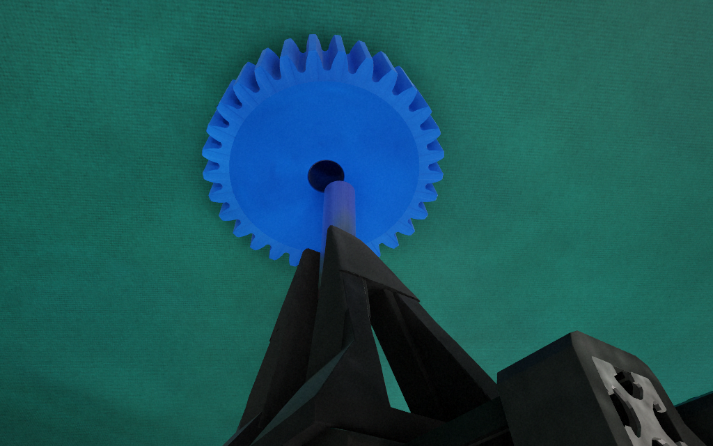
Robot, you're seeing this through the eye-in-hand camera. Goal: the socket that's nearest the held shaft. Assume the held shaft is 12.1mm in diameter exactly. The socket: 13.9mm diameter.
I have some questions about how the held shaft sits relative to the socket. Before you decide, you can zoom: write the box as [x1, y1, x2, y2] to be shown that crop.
[280, 160, 380, 260]
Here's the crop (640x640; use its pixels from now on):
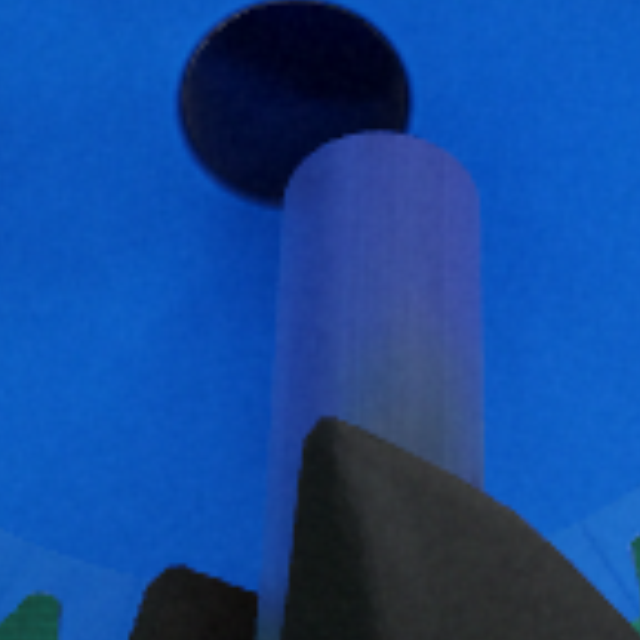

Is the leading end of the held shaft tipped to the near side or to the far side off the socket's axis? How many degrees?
Near side, 10.4 degrees

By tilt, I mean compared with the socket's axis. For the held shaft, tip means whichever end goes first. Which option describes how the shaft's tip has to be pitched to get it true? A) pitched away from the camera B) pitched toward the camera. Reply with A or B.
A

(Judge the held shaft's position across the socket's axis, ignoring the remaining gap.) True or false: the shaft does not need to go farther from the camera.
True

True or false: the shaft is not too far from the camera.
False

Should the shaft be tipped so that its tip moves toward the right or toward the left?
Its tip should move toward the left.

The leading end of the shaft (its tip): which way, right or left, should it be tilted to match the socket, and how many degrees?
Left, 4.3°
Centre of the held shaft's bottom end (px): (381, 205)
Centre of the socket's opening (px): (294, 106)
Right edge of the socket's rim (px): (404, 97)
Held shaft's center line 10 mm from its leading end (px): (379, 314)
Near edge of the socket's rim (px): (286, 5)
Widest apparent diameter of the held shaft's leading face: 196 px
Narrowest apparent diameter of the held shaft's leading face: 152 px
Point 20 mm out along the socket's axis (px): (303, 265)
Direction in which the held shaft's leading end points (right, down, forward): [-0.01, -0.69, 0.72]
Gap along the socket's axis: 9.3 mm
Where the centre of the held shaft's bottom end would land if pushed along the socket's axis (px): (374, 134)
